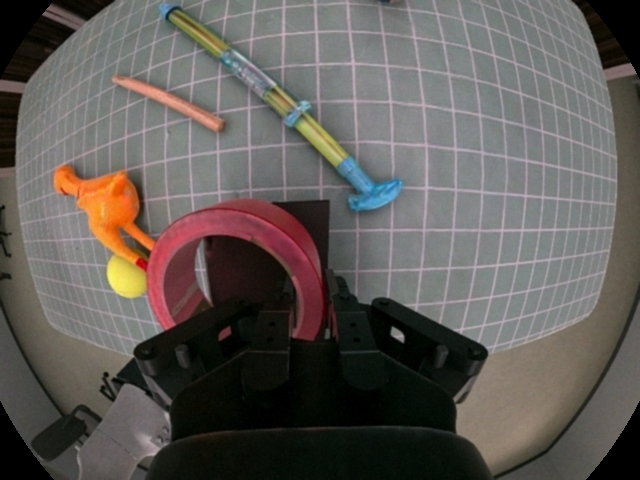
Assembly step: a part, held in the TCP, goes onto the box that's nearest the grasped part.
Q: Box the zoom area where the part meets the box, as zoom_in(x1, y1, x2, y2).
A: zoom_in(120, 90, 430, 400)
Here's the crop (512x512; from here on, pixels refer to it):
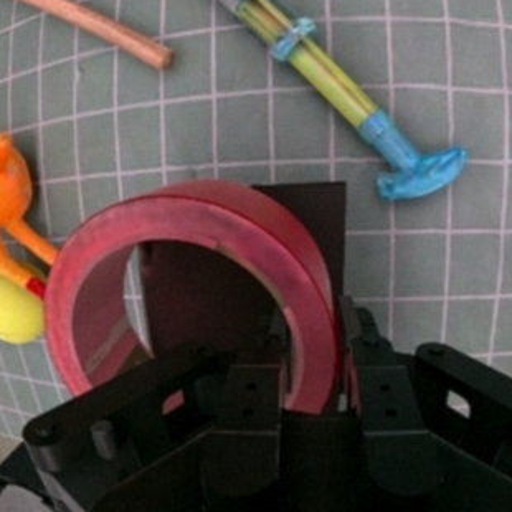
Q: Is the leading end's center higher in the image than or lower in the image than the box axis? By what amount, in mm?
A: higher, 8.7 mm
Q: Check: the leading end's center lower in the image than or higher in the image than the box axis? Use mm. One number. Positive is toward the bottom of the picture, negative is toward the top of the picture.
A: -8.7
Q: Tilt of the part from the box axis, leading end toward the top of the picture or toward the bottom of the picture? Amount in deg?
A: up, 2 degrees
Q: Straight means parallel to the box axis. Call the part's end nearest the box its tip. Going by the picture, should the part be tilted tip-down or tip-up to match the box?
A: tip-down
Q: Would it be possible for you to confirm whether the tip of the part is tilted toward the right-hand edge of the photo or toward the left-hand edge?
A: It is tilted toward the left-hand edge.
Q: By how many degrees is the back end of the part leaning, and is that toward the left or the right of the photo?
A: 6°, toward the right.
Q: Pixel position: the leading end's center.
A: [208, 303]
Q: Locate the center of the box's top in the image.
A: [235, 311]
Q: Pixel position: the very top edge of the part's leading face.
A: [197, 178]
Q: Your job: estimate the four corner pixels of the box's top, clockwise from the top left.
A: [130, 186], [347, 186], [339, 419], [158, 401]
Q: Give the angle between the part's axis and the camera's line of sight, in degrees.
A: 28 degrees
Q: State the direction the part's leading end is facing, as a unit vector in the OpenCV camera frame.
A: [-0.06, -0.28, 0.96]
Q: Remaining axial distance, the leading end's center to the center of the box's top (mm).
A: 13.3 mm
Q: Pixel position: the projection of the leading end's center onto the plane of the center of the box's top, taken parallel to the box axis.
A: [217, 293]
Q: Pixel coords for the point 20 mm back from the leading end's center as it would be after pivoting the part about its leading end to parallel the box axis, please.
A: [191, 322]
